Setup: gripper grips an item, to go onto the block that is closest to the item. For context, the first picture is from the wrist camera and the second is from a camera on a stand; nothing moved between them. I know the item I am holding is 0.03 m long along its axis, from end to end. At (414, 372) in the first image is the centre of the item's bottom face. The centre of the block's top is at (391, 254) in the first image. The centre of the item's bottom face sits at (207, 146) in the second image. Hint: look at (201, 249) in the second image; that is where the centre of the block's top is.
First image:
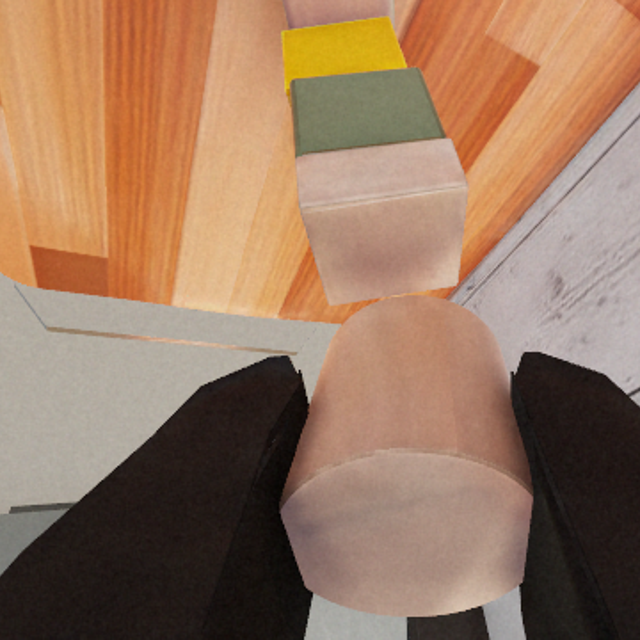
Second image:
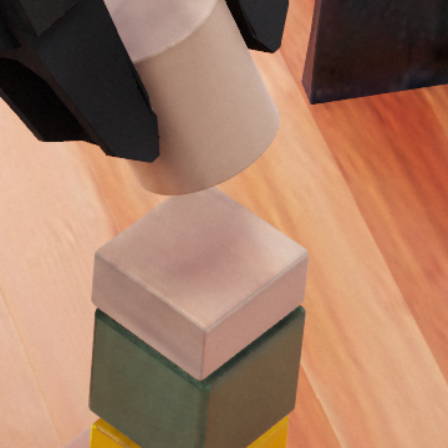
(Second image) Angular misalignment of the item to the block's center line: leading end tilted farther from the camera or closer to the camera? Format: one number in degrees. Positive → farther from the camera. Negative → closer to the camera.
-9
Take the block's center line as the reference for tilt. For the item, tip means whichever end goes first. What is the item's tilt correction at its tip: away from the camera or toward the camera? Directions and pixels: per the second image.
The tip needs 9° away from the camera.
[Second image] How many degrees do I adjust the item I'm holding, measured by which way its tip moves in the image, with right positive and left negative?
-27°
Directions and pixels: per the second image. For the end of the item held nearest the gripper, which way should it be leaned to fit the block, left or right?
right
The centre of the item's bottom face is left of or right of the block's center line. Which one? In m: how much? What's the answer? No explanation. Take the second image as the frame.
0.0006 m left
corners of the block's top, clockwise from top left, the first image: (296, 207), (470, 185), (458, 288), (328, 308)
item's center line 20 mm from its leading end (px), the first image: (413, 470)
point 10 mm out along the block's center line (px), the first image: (399, 294)
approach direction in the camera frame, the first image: [-0.20, -0.82, 0.54]
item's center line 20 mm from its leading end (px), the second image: (164, 61)
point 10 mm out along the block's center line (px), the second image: (205, 212)
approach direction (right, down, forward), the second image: [-0.06, 0.73, 0.68]
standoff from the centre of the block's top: 0.0266 m
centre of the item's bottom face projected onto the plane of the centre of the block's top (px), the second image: (198, 248)
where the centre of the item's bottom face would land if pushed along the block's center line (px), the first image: (389, 252)
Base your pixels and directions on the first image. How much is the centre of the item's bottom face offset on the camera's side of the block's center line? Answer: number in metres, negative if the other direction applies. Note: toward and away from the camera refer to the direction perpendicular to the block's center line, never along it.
0.0006
